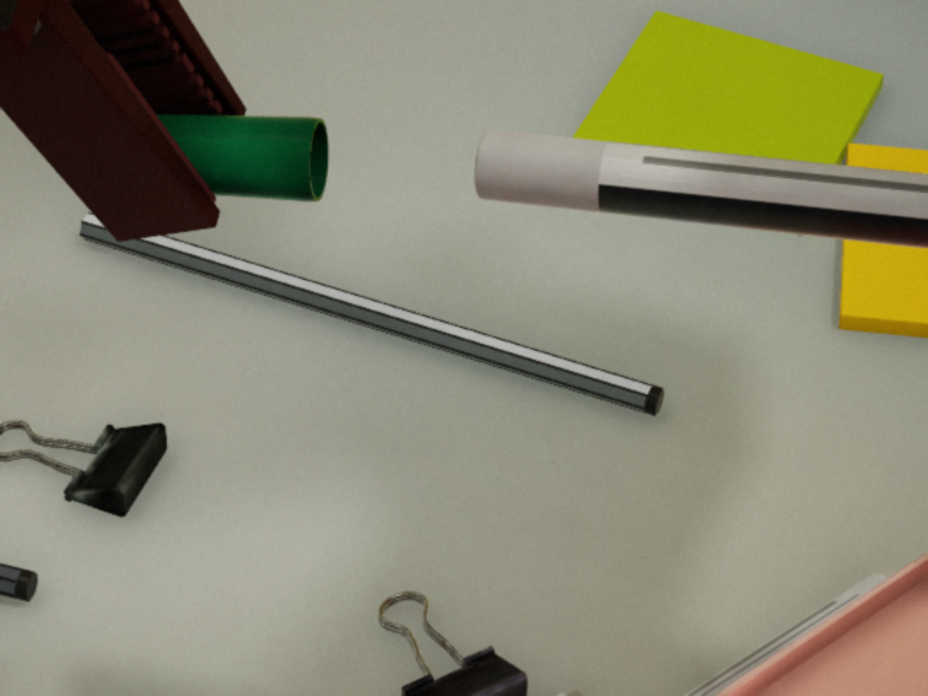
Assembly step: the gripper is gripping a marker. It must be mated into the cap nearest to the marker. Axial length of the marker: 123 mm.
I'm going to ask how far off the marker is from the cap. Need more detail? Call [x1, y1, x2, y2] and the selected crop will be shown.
[190, 0, 740, 550]
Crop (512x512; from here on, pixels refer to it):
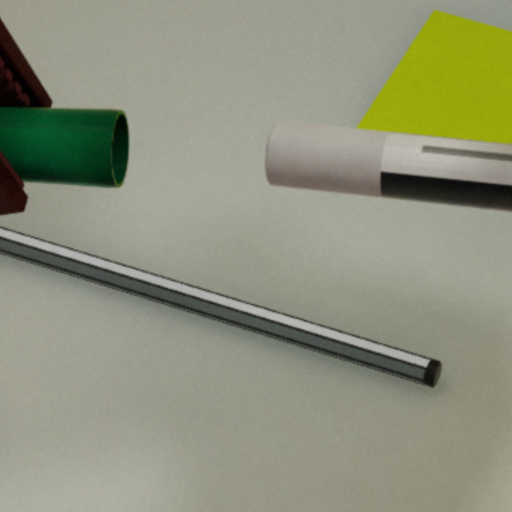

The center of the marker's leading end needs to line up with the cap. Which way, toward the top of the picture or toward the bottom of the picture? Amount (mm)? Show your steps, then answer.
Leading end at (272, 152), cap at (120, 149)
Gap along the axis ≈ 31.2 mm
Pushed straight in, it lands at (123, 146)
Its miss has a component of 2.7 px toward the top of the picture
Scale that way ≈ 4.88 px/mm
Offset = 2.7 / 4.88 = 0.6 mm
Final answer: down, 0.6 mm

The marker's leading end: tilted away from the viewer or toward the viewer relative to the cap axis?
away

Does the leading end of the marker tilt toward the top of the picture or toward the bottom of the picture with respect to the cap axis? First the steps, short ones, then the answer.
Leading end at (272, 152)
30 mm back along its center line: (416, 168)
If it were straight, that would be at (418, 159)
The difference has a component of 9.0 px toward the bottom of the picture
At about 4.98 px/mm, that's 9.0 / 4.98 = 1.8 mm
Its tail end leans asin(1.8 / 30) = 3° that way, so its leading end points toward the top of the picture
Final answer: up
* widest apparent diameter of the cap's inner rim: 70 px
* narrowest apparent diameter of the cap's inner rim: 16 px
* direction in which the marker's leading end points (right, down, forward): [-0.97, -0.12, 0.23]
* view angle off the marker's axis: 77°
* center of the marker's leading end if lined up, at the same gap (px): (270, 155)
